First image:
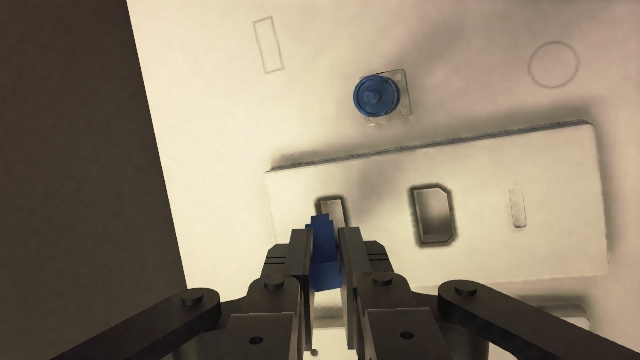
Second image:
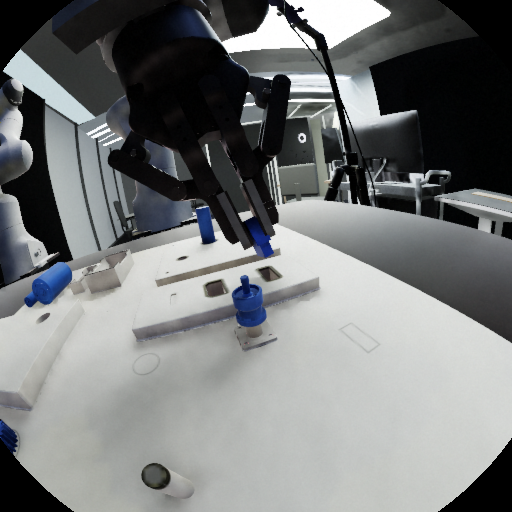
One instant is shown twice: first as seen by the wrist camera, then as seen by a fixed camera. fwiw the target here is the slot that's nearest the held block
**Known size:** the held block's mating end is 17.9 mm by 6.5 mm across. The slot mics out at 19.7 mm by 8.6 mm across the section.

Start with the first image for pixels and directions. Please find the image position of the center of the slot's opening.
(334, 226)
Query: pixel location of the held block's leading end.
(325, 236)
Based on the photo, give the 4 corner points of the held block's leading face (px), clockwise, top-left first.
(310, 216), (328, 212), (339, 256), (322, 259)
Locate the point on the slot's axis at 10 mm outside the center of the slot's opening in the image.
(327, 233)
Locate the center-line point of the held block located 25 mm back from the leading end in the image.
(326, 274)
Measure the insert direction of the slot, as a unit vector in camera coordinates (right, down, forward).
[0.27, -0.16, 0.95]
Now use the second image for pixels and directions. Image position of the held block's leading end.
(265, 254)
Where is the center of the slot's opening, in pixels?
(268, 273)
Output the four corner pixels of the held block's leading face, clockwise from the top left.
(257, 256), (265, 251), (274, 253), (265, 257)
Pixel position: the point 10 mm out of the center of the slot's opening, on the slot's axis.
(266, 259)
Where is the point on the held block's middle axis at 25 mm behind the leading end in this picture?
(249, 219)
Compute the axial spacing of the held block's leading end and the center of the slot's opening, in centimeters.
1.33 cm
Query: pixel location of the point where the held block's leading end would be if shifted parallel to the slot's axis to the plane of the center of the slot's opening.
(268, 273)
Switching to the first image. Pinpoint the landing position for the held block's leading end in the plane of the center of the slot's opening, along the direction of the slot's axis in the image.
(334, 227)
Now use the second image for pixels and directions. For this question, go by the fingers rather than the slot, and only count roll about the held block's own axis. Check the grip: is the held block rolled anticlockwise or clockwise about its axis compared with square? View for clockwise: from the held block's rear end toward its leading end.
Anticlockwise
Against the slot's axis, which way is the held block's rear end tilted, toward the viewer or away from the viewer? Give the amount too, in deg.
Away, 9°
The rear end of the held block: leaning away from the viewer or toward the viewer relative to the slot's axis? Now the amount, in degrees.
Away, 9°
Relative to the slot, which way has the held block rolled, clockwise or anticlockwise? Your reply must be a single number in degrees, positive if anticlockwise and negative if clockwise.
2
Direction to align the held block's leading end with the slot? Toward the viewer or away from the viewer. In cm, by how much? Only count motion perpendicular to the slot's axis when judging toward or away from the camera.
Toward, 0.03 cm
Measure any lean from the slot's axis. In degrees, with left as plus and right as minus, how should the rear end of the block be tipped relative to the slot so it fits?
-17°
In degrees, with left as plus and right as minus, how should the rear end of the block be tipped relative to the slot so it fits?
-17°
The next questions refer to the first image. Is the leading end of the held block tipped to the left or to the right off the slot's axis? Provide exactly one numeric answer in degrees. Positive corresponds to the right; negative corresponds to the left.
-15
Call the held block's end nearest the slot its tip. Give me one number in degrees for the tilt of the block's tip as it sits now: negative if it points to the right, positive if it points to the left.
+15°
